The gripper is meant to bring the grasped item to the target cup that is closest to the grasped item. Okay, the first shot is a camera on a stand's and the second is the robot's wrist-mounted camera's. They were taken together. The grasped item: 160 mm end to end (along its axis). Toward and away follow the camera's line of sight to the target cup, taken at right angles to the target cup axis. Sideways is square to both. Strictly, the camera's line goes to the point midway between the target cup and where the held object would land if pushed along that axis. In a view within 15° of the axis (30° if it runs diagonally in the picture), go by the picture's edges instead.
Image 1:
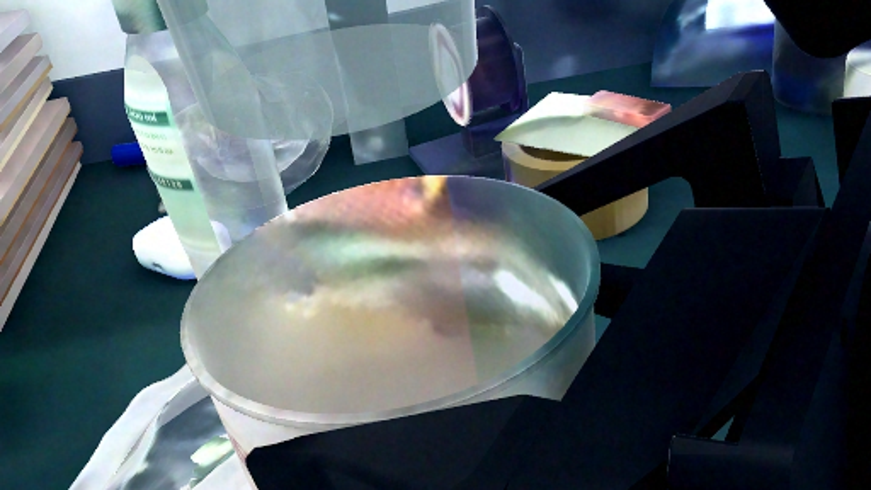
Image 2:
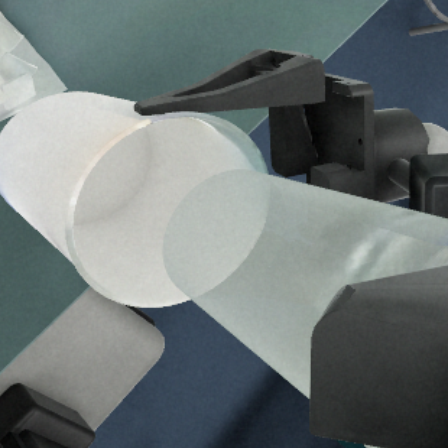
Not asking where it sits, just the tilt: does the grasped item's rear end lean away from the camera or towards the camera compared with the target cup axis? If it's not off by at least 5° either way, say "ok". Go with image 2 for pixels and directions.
ok
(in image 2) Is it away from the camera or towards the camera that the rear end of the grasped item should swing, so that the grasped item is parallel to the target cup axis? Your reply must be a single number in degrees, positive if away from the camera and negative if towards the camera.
-2
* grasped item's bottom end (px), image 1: (339, 74)
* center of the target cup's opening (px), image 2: (183, 209)
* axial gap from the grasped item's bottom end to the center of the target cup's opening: 43.4 mm
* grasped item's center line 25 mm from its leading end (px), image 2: (269, 253)
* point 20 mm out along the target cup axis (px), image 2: (206, 221)
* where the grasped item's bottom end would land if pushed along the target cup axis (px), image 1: (384, 266)
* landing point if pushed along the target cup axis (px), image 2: (176, 206)
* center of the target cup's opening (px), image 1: (388, 274)
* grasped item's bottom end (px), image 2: (230, 233)
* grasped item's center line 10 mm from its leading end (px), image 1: (327, 23)
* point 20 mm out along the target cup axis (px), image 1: (369, 191)
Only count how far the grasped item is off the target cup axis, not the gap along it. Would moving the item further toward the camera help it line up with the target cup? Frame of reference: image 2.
No
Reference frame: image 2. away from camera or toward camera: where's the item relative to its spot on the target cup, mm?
toward camera, 3.5 mm
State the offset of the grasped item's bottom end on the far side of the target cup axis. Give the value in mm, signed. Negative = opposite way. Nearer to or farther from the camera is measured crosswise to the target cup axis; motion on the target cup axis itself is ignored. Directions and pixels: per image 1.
3.4
